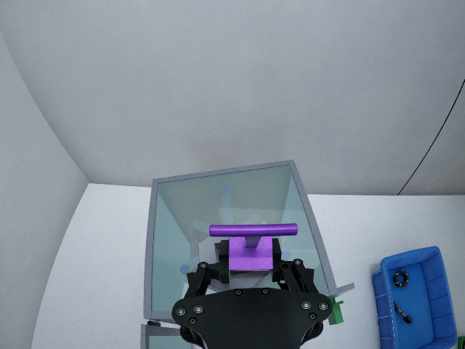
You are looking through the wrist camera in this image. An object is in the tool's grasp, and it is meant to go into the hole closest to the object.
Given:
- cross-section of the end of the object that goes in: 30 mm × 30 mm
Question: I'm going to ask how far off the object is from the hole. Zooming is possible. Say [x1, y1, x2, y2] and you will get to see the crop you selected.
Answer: [160, 150, 350, 340]
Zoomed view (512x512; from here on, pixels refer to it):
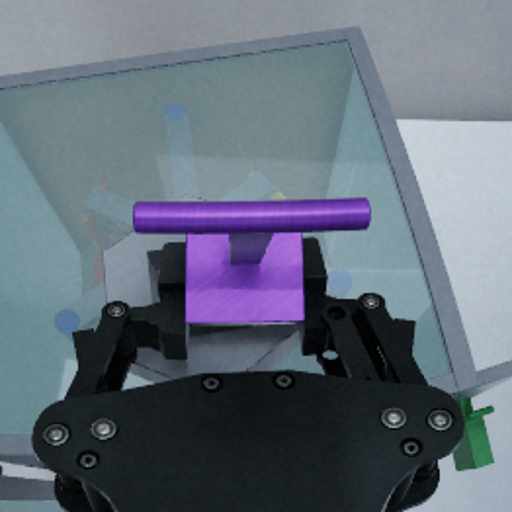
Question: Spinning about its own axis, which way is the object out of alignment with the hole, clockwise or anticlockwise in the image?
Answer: It's out clockwise.
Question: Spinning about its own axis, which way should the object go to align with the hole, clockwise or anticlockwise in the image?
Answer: It should go anticlockwise.
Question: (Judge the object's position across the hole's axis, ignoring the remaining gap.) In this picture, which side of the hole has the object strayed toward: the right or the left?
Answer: It has strayed toward the right.
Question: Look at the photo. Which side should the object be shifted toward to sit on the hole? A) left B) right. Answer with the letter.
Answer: A
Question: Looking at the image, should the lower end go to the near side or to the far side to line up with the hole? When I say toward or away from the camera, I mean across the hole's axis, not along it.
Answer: Far side
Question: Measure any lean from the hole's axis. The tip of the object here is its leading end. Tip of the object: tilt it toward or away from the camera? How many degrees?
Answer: Toward, 14°
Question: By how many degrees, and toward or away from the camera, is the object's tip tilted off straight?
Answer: 14 degrees, away from the camera.
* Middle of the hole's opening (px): (199, 288)
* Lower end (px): (241, 277)
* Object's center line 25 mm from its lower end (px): (243, 268)
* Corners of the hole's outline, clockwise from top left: (146, 251), (239, 236), (257, 325), (156, 341)
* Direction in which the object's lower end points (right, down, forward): [0.05, 0.43, 0.90]
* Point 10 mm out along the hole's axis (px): (197, 278)
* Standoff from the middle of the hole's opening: 11.4 mm
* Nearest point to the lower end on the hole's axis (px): (197, 276)
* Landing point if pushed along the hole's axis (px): (241, 288)
